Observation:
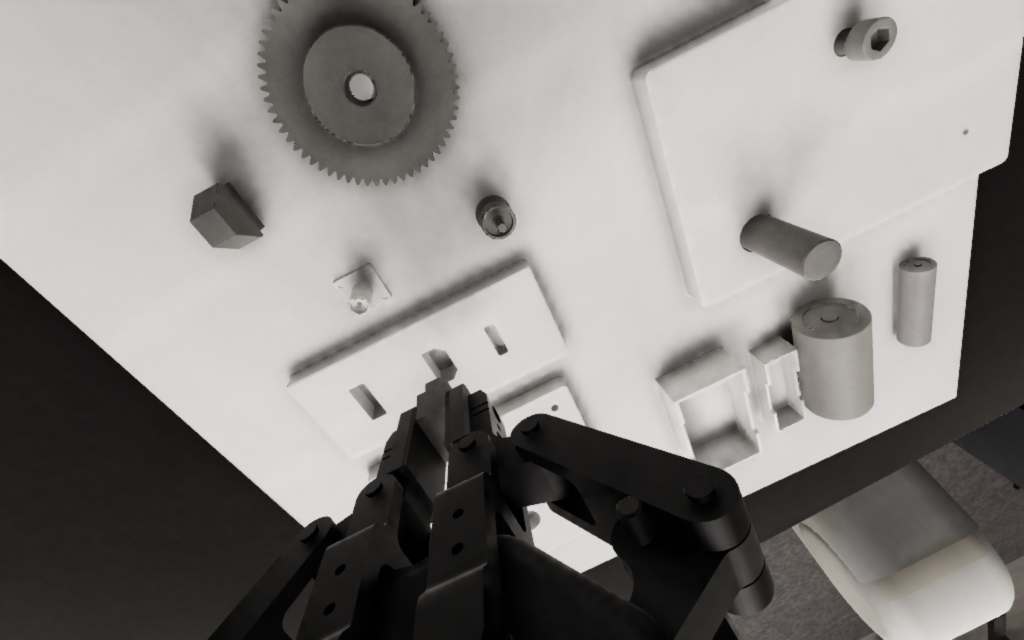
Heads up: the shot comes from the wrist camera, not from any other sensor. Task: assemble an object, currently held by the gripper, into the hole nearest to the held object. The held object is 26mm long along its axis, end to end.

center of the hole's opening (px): [441, 365]
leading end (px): [444, 395]
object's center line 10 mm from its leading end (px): [445, 409]
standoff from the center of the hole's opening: 0.0247 m
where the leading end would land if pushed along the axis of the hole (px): [441, 362]
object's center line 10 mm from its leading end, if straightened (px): [446, 410]
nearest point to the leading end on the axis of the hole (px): [444, 398]

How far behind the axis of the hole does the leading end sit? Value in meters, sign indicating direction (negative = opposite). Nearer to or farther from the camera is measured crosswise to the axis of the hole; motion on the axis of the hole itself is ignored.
-0.0017

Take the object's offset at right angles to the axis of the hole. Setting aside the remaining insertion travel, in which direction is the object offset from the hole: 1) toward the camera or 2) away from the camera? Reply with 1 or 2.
1

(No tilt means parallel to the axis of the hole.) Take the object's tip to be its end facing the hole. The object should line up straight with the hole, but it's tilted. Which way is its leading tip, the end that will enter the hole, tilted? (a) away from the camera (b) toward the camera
a
